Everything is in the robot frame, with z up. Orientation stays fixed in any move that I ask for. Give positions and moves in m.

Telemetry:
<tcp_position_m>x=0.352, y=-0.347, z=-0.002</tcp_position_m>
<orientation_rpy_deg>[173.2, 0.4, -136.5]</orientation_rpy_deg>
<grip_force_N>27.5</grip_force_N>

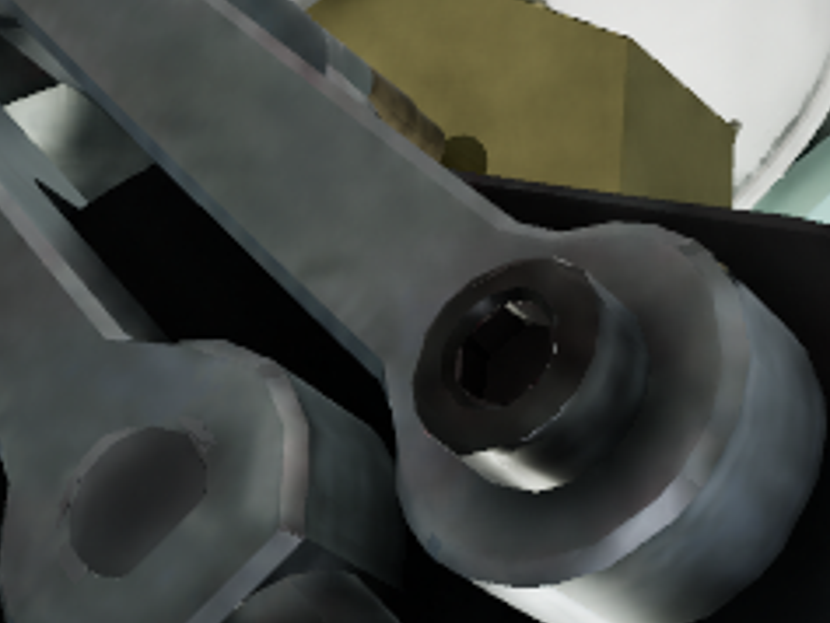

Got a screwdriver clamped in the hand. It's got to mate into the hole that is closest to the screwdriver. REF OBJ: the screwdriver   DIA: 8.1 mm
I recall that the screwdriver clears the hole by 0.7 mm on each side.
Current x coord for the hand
0.352
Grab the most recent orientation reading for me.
[173.2, 0.4, -136.5]
